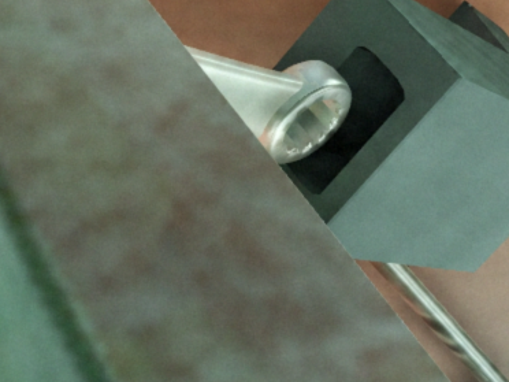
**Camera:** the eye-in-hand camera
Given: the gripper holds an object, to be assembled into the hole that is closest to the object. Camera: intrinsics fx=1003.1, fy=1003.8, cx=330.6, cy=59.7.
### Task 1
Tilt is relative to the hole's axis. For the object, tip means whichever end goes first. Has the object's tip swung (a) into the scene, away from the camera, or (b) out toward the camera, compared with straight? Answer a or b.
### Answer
a
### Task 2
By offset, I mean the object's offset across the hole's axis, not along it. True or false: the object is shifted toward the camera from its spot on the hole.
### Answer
False
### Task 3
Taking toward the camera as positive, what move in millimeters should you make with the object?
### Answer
1.0 mm
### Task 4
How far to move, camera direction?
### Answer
1.0 mm toward the camera.
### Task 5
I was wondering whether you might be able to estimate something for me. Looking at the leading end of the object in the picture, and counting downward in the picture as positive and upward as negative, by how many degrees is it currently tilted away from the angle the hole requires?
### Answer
-2°
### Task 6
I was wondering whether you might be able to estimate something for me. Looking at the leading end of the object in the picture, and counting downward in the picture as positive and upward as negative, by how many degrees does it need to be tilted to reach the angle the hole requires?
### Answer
+2°
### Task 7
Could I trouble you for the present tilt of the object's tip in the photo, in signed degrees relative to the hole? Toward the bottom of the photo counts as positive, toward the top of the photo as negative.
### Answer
-2°
